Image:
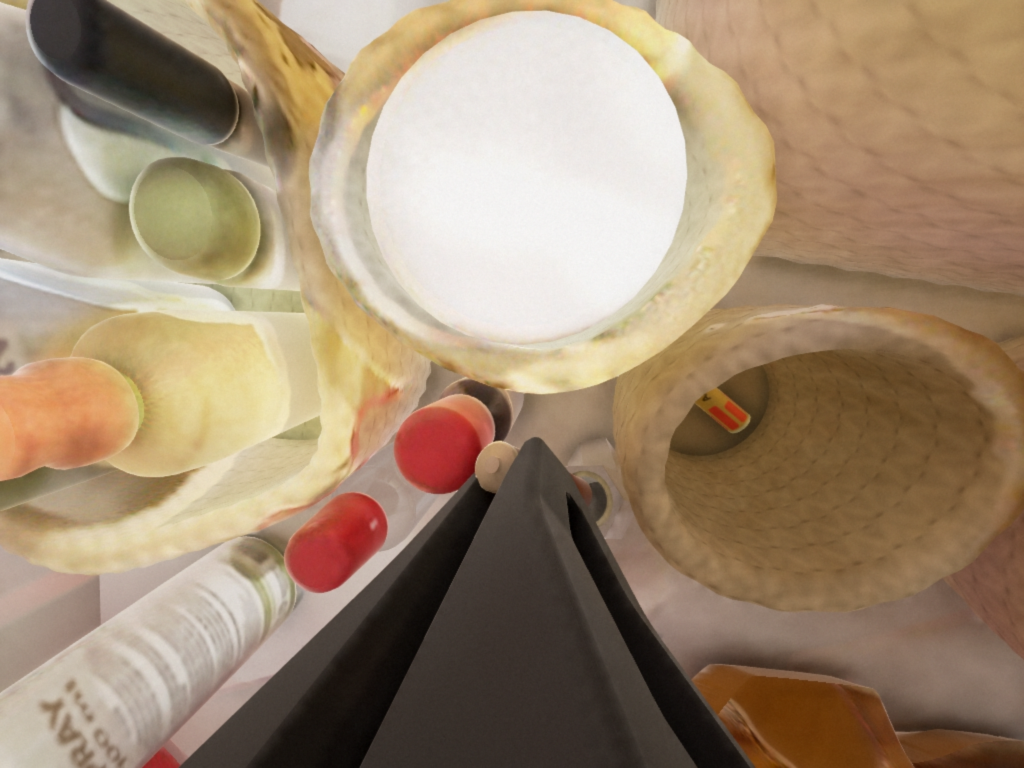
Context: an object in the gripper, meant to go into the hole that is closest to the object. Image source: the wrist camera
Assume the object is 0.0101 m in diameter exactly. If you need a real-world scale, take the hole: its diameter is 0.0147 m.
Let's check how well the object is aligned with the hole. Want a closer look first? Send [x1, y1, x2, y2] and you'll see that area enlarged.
[560, 440, 670, 550]
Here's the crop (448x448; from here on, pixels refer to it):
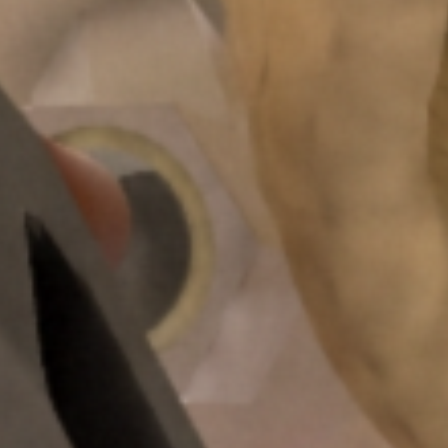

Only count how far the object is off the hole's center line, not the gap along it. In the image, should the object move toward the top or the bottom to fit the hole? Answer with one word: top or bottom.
bottom

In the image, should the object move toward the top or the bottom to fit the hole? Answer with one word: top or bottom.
bottom

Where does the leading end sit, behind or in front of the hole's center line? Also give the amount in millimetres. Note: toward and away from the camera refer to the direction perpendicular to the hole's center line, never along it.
In front, 1.7 mm

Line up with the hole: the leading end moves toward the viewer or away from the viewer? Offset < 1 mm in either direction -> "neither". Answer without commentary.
Away

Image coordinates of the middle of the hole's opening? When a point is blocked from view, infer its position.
(97, 244)

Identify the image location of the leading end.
(65, 226)

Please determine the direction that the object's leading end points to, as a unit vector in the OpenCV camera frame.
[0.50, 0.37, 0.78]

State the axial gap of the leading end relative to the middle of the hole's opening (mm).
11.7 mm

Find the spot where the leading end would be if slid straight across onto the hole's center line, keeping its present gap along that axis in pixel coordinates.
(40, 229)
